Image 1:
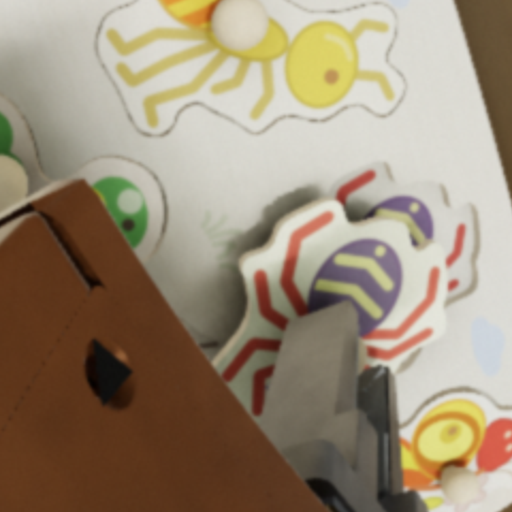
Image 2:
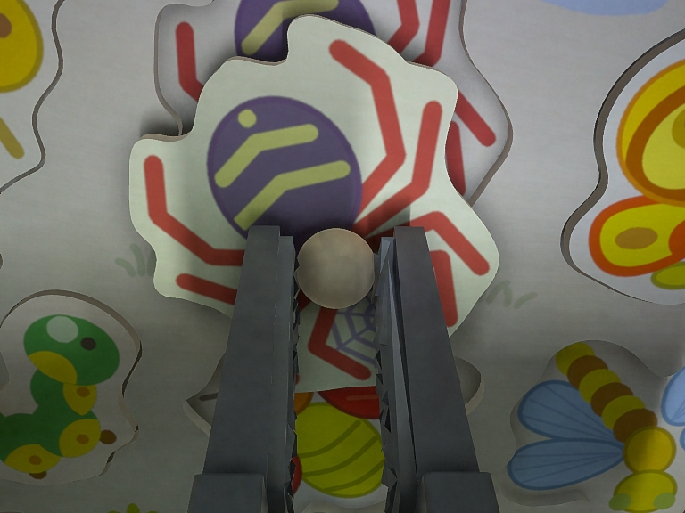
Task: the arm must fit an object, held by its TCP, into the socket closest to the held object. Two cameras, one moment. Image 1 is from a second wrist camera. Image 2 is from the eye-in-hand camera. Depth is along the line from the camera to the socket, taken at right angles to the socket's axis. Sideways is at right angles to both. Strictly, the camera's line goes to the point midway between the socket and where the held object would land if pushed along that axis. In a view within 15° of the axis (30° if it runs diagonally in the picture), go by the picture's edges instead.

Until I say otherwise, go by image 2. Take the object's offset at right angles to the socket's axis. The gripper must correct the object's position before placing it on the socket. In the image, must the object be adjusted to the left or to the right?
To the right

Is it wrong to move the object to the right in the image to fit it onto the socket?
No

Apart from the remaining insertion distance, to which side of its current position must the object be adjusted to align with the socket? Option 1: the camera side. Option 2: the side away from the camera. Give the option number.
1
